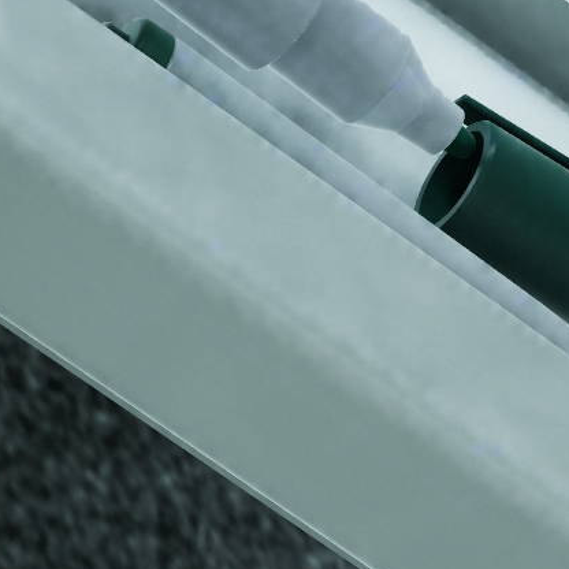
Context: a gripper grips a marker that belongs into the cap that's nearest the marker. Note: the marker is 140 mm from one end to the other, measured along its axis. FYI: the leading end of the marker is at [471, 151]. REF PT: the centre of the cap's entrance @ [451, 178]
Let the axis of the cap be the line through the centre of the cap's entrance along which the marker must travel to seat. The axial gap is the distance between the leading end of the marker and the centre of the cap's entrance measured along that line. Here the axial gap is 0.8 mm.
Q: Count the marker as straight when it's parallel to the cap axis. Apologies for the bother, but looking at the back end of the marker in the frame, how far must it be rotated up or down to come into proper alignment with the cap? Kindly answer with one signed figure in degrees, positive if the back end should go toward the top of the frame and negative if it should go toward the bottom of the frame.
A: -5°
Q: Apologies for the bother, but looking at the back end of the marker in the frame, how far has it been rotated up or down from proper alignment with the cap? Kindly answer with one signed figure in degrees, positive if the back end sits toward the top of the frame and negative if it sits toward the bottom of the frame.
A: +5°
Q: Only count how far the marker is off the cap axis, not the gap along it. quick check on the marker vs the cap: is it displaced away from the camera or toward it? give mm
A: toward the camera, 3.2 mm
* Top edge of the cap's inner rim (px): [479, 131]
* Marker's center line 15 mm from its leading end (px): [381, 83]
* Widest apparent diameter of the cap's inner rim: 109 px
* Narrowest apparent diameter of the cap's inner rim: 37 px
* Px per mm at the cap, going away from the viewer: 2.7
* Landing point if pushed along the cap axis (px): [476, 154]
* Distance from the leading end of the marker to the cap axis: 5.3 mm
